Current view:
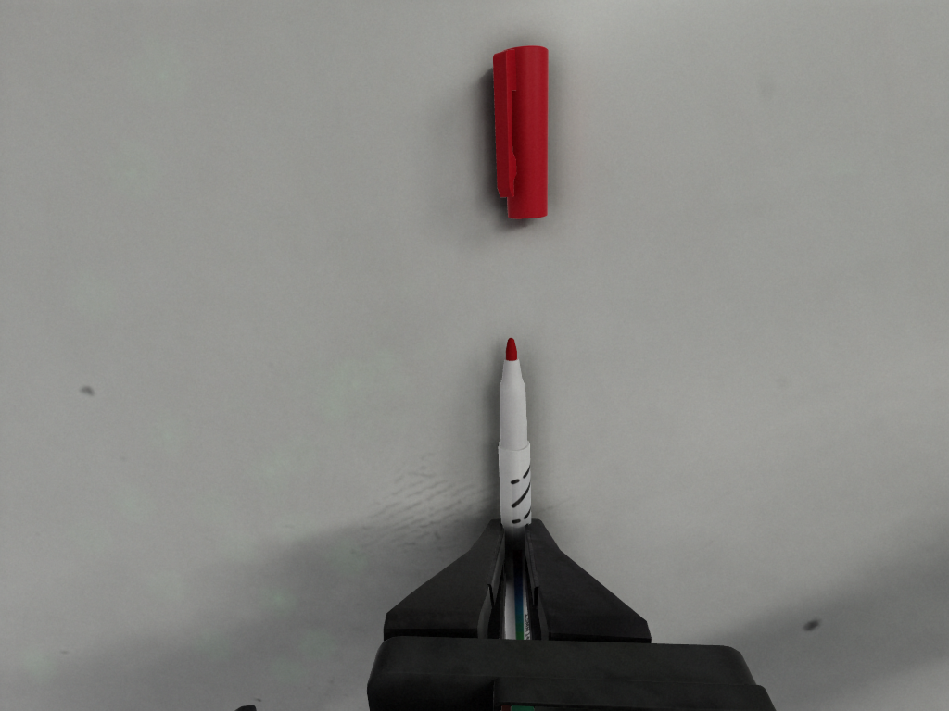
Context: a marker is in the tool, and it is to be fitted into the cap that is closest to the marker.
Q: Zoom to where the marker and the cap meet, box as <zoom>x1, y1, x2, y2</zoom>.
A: <zoom>350, 150, 690, 490</zoom>
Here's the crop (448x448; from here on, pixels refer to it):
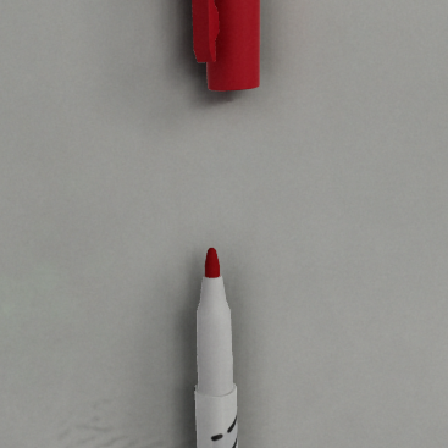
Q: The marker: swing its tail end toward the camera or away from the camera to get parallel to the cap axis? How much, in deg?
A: Away, 2.3°
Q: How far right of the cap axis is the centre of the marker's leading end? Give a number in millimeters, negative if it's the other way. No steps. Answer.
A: -6
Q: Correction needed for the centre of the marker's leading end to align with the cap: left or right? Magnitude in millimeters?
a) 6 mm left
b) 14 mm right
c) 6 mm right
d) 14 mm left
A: c
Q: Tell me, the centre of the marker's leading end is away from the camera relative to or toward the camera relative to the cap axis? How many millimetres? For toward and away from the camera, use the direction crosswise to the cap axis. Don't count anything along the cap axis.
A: Unclear from this view: somewhere between 9 mm toward and 1 mm away. I'd look again from closer, or from another side.
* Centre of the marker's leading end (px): (211, 247)
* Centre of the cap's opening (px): (233, 87)
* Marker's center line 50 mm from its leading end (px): (217, 440)
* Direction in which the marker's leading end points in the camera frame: [-0.05, -0.95, -0.32]
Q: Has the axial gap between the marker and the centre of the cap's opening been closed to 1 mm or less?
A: No
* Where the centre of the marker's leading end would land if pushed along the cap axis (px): (205, 91)
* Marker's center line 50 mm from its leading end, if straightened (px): (219, 435)
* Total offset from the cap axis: 7 mm
